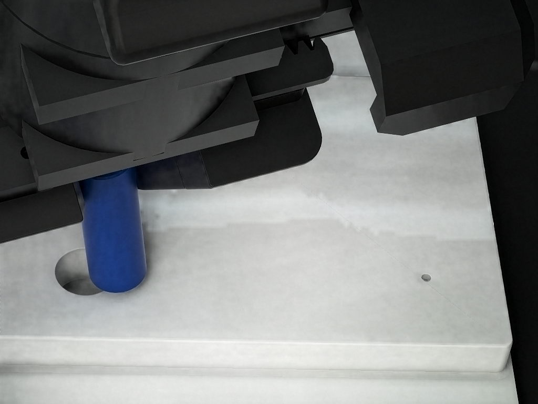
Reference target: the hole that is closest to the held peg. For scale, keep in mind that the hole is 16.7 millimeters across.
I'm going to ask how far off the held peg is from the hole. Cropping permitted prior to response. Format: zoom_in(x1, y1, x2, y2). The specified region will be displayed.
zoom_in(0, 120, 230, 350)
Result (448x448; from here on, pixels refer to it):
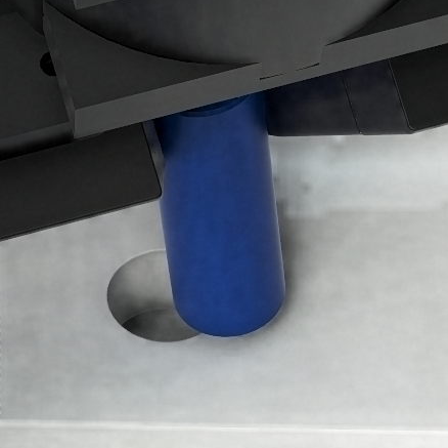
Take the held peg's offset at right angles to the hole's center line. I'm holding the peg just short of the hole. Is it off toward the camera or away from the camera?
It's off toward the camera.
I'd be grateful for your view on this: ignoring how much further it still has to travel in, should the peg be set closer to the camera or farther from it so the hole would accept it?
farther
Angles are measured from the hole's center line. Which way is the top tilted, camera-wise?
Toward the camera.
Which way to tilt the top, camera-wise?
Away from the camera.
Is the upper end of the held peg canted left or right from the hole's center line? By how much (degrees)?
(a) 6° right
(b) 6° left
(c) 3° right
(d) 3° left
b
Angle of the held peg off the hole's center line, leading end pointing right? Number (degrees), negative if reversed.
+6
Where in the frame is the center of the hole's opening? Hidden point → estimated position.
(166, 294)
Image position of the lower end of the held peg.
(229, 293)
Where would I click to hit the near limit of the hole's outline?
(165, 340)
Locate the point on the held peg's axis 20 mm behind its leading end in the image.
(217, 206)
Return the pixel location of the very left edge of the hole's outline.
(107, 293)
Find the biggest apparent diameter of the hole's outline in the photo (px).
118 px
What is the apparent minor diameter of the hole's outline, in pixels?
91 px
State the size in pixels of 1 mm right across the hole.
7.0
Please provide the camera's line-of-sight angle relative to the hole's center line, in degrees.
39°
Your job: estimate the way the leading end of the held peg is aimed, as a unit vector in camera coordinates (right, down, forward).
[0.02, 0.64, 0.77]
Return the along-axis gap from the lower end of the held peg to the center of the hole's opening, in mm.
1.9 mm
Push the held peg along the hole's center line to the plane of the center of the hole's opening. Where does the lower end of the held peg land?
(229, 302)
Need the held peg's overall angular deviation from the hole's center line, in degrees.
6°
